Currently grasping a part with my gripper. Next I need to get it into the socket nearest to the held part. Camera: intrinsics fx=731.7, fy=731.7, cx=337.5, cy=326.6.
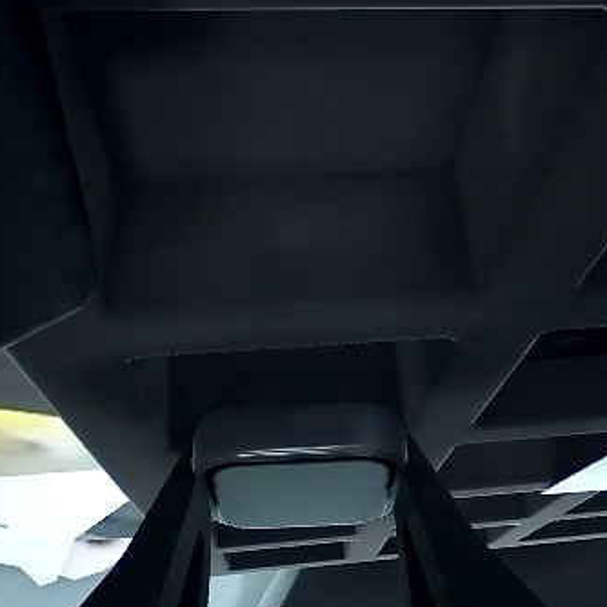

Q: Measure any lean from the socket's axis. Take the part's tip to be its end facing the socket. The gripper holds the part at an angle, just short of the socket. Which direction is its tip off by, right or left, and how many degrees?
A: Right, 3 degrees
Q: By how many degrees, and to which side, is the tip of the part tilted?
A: 3° to the right
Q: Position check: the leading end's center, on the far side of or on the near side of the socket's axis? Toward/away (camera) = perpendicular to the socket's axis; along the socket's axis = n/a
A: near side
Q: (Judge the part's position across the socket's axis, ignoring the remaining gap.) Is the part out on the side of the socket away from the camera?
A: No
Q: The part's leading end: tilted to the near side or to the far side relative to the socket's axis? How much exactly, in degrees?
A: 5° to the far side
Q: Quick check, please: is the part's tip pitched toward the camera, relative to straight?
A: No
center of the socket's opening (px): (291, 404)
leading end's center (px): (300, 440)
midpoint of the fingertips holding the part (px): (300, 457)
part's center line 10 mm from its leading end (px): (302, 491)
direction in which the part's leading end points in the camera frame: [-0.05, -0.86, 0.50]
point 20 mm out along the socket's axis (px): (298, 495)
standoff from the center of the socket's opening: 12.4 mm
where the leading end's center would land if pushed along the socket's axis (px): (295, 380)
